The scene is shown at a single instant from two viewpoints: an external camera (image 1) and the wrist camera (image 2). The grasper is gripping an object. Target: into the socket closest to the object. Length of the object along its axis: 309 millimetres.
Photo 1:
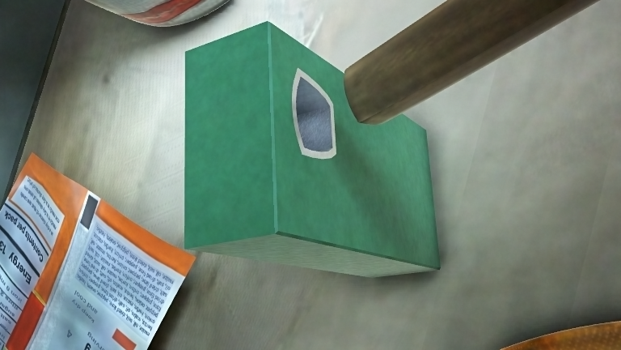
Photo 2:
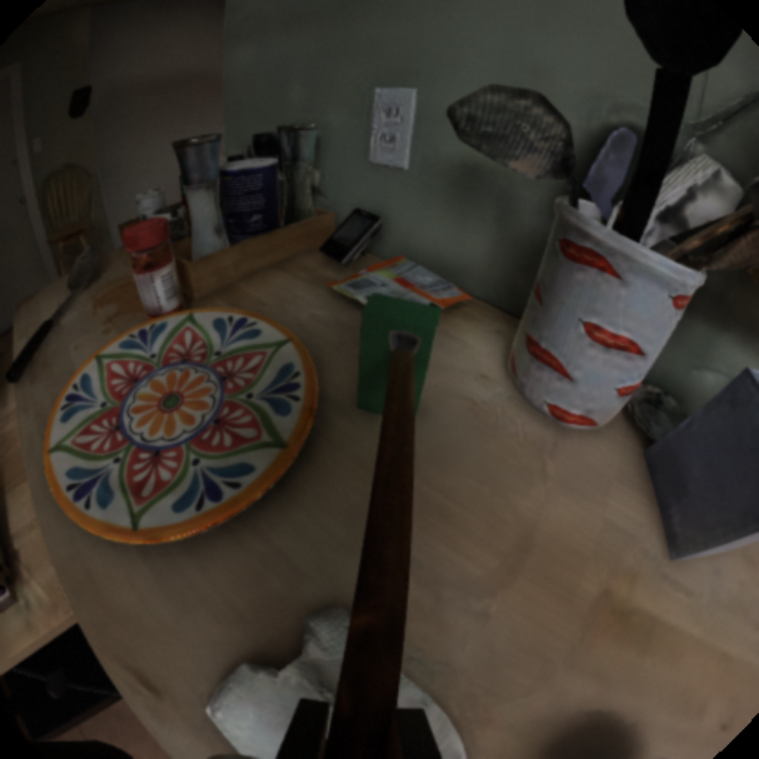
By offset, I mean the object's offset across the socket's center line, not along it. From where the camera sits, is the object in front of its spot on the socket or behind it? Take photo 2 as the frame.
behind

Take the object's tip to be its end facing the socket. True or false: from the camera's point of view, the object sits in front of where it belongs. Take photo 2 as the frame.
False

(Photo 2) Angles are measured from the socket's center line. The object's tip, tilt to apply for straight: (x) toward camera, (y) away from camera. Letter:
x

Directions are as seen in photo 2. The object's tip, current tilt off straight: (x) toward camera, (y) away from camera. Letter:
y

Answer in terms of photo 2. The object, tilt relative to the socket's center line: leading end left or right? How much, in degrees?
left, 8 degrees
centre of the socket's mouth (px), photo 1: [314, 117]
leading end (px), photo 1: [361, 101]
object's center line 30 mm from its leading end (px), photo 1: [469, 36]
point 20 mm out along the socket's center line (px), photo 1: [389, 98]
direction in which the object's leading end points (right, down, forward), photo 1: [-0.71, 0.39, 0.59]
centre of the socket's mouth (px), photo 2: [404, 343]
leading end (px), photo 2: [402, 357]
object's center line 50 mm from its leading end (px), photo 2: [398, 403]
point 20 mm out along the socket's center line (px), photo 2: [396, 361]
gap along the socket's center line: 12 mm
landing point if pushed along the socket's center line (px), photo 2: [406, 346]
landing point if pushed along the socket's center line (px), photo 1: [318, 112]

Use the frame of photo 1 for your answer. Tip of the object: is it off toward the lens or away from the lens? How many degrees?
Away from the lens, 6°

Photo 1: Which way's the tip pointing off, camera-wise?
Away from the camera.
